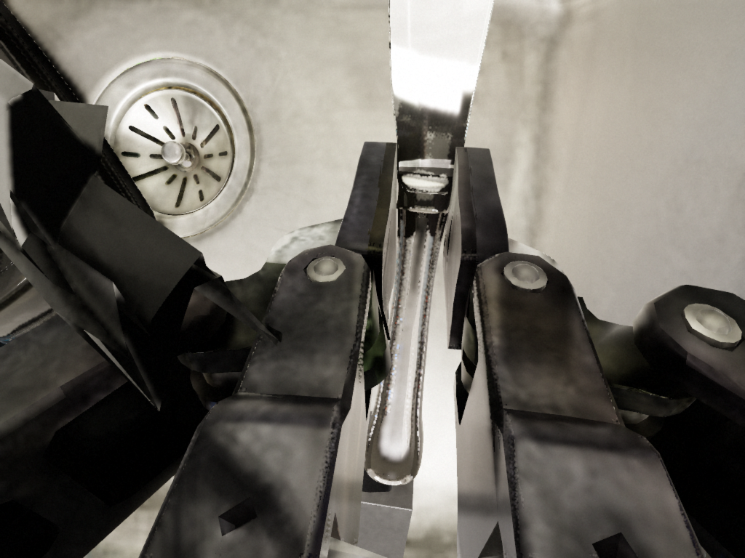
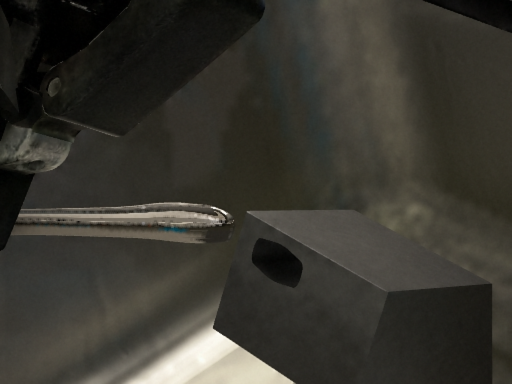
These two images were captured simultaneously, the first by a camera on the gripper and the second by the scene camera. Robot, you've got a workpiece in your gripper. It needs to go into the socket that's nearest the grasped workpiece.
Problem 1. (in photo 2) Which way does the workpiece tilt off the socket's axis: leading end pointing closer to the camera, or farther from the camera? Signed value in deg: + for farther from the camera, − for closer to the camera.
1
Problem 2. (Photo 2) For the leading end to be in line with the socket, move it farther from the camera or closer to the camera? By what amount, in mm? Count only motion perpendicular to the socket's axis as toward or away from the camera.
4.1 mm closer
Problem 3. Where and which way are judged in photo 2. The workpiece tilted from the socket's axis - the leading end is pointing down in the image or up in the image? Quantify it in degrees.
1 deg down
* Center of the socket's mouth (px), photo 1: (365, 476)
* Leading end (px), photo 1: (389, 476)
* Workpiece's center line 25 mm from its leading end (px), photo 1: (394, 435)
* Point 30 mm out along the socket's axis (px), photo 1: (369, 431)
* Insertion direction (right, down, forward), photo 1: [-0.06, 0.85, 0.53]
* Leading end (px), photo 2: (226, 222)
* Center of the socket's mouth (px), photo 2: (276, 262)
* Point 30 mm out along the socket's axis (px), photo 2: (215, 265)
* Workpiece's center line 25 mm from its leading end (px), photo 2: (173, 222)
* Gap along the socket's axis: 20.3 mm
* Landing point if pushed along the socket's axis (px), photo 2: (266, 222)
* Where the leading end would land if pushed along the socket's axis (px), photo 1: (385, 506)
